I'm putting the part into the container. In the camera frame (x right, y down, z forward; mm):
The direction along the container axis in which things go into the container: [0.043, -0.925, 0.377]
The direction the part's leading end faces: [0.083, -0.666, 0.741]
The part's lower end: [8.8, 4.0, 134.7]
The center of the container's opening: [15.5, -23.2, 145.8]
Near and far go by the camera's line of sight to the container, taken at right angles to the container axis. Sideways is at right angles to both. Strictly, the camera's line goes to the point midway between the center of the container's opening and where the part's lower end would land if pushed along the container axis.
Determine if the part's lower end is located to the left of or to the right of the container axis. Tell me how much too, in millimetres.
5.4 mm left

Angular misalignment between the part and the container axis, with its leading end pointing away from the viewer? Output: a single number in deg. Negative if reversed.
26

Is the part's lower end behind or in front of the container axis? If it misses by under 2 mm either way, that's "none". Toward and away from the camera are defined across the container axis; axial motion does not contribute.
none

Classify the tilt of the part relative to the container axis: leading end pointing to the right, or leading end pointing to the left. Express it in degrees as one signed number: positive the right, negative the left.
1
